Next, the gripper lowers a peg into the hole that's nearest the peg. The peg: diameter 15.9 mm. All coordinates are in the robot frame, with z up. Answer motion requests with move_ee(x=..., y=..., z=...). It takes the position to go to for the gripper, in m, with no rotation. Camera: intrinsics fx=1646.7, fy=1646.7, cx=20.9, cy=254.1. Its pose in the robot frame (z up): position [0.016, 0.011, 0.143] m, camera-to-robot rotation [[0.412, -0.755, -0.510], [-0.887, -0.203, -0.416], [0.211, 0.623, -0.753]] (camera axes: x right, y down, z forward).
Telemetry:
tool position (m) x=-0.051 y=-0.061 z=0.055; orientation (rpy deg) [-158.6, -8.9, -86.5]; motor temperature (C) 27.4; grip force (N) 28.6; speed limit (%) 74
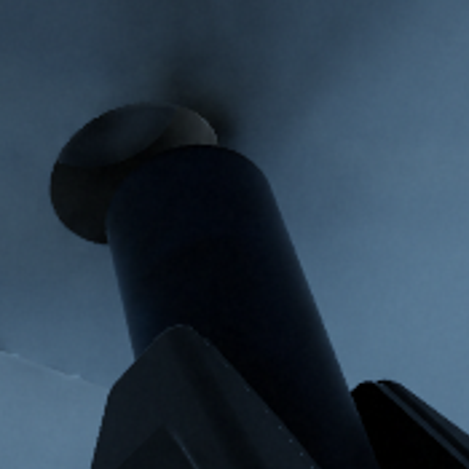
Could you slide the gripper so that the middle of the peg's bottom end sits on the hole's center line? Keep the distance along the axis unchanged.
move_ee(x=-0.053, y=-0.059, z=0.055)
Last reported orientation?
[-158.6, -8.9, -86.5]
